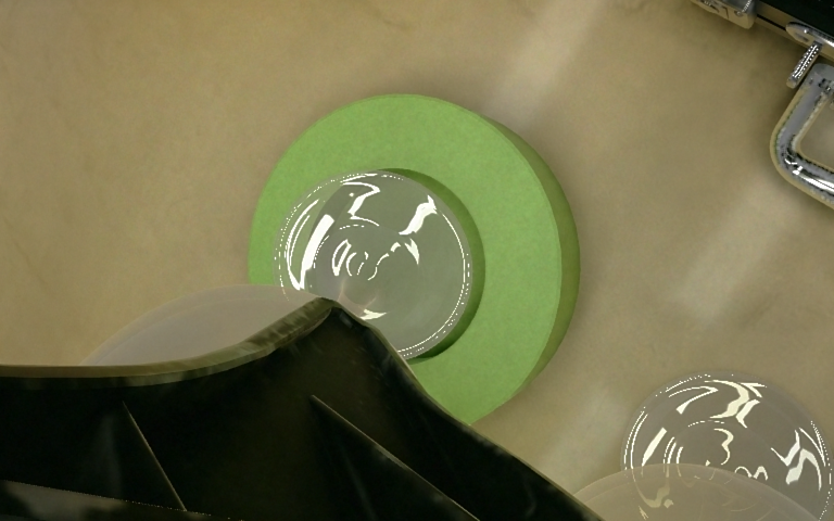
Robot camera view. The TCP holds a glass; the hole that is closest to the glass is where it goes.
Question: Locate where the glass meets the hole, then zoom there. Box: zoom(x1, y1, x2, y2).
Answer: zoom(150, 40, 560, 450)
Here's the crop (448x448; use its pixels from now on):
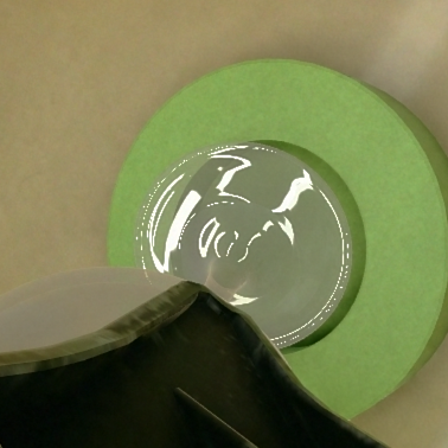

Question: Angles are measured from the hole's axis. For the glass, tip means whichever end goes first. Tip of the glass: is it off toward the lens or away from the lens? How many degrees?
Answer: Away from the lens, 14°

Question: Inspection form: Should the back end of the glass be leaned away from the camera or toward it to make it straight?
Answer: The back end should be leaned 14° away from the camera.

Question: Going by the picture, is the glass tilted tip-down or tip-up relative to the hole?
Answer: tip-up

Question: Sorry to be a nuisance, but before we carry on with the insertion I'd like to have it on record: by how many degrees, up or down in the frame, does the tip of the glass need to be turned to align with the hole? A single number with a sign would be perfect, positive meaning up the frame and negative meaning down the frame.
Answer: -16°

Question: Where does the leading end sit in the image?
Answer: [242, 248]

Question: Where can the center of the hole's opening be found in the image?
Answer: [263, 248]

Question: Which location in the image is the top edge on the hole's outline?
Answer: [250, 141]

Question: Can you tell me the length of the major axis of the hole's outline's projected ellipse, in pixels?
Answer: 216 px

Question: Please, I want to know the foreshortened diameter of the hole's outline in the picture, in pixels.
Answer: 195 px

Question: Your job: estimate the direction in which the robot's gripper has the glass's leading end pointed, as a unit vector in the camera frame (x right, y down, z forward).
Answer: [0.13, -0.30, 0.95]
